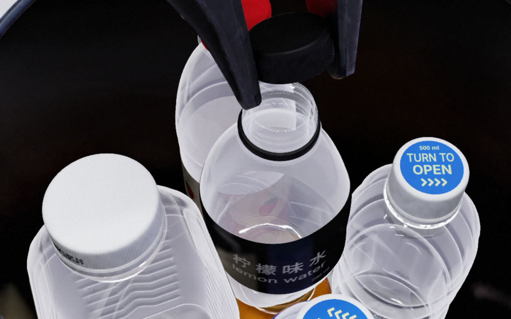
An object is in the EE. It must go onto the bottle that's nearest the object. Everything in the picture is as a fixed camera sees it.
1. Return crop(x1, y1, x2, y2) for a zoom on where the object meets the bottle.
crop(200, 0, 380, 180)
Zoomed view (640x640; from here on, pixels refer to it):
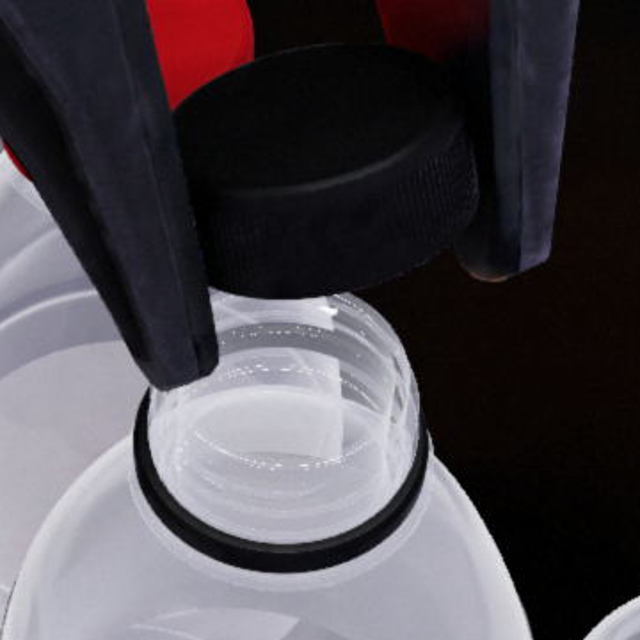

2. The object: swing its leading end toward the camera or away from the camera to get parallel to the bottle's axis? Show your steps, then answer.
Leading end at (325, 216)
10 mm back along its center line: (307, 125)
If it were straight, that would be at (331, 145)
The difference has a component of 23.4 px away from the camera
At about 7.78 px/mm, that's 23.4 / 7.78 = 3.0 mm
Its rear end leans asin(3.0 / 10) = 17° that way, so its leading end points toward the camera
Answer: away

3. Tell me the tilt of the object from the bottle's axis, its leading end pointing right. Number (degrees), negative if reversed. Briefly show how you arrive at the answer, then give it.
Leading end at (325, 216)
10 mm back along its center line: (307, 125)
If it were straight, that would be at (331, 145)
The difference has a component of 25.8 px left
At about 10.59 px/mm, that's 25.8 / 10.59 = 2.4 mm
Its rear end leans asin(2.4 / 10) = 14° that way, so its leading end points right
Answer: 14

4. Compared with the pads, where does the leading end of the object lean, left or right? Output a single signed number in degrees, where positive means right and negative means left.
0

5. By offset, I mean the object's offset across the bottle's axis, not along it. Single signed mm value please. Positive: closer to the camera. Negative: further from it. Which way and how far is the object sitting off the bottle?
-9.0
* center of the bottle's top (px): (286, 371)
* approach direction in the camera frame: [-0.01, 0.55, 0.84]
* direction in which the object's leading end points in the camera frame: [0.21, 0.78, 0.60]
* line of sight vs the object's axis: 61°

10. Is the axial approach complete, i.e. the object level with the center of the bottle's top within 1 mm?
no
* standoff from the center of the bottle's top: 13.4 mm
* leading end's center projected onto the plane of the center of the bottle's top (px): (318, 303)
